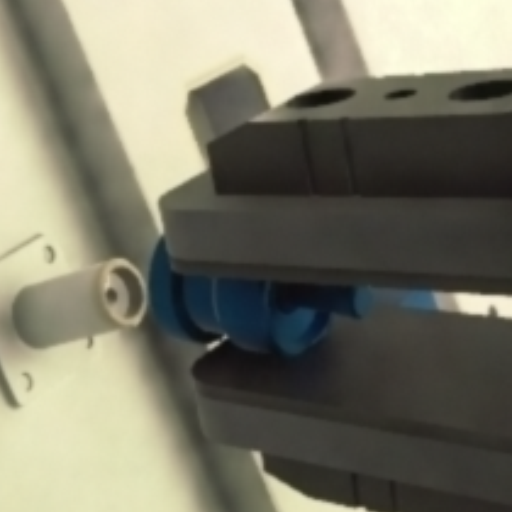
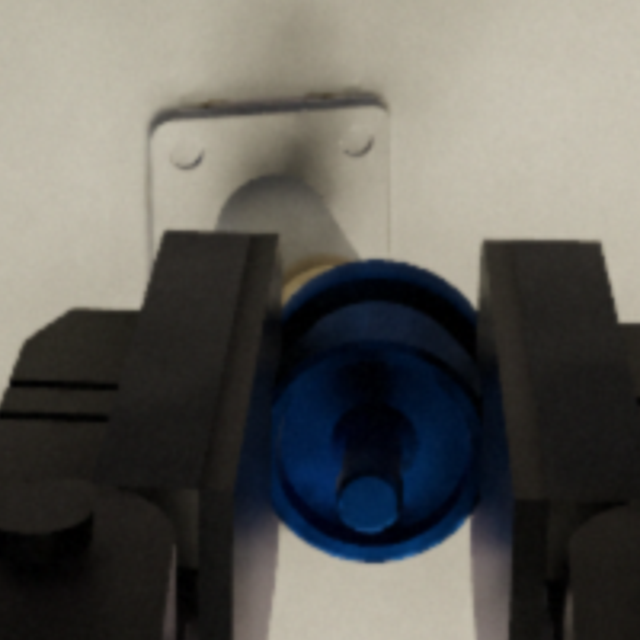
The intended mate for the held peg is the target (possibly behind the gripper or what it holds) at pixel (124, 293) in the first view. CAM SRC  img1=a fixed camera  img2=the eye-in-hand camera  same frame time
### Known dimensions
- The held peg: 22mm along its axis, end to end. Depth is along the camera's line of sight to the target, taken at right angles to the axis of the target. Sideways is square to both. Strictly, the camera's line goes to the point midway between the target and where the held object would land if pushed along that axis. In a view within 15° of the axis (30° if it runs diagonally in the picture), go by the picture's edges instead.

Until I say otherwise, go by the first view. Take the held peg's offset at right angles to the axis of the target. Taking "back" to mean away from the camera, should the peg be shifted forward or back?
back
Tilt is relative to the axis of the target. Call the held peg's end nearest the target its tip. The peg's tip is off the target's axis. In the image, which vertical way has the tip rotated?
Up
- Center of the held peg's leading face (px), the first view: (187, 276)
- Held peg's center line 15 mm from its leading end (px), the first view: (303, 291)
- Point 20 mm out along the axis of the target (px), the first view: (261, 259)
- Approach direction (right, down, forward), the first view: [-0.69, 0.17, 0.70]
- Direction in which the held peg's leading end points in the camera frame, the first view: [-0.71, -0.11, 0.70]
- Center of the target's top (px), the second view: (325, 319)
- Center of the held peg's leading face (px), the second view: (380, 363)
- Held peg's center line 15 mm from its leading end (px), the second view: (375, 454)
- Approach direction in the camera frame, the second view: [-0.21, -0.37, 0.91]
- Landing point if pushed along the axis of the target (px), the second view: (336, 285)
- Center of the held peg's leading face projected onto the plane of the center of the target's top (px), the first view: (110, 295)
